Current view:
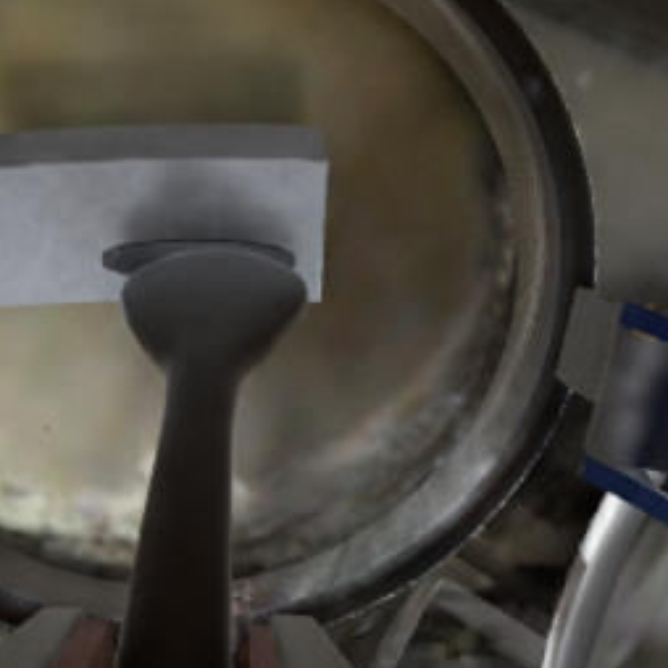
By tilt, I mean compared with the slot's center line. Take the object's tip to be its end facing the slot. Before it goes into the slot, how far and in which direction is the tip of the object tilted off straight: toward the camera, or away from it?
5° away from the camera
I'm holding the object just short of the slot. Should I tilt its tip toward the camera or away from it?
Toward the camera.
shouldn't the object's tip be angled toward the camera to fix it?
yes
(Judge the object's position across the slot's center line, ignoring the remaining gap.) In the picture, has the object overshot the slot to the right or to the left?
It has overshot to the right.
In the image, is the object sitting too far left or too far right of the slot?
Right
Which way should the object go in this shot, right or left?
It should go left.
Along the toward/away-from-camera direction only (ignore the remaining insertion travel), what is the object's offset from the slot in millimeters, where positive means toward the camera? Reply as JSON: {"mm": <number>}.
{"mm": 1}
